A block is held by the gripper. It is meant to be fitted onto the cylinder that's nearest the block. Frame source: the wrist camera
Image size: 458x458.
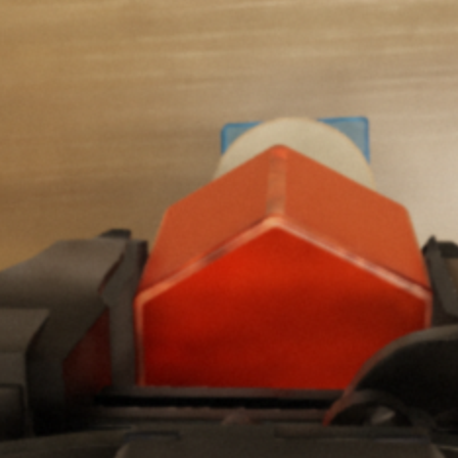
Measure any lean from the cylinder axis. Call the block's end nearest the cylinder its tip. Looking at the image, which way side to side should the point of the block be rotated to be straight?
Right
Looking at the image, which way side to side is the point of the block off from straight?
Left
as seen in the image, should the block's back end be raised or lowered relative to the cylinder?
it should be raised.
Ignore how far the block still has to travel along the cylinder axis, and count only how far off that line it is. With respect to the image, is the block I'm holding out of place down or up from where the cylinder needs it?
down
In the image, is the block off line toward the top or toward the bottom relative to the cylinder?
Toward the bottom
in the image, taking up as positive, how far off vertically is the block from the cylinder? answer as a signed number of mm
-10 mm
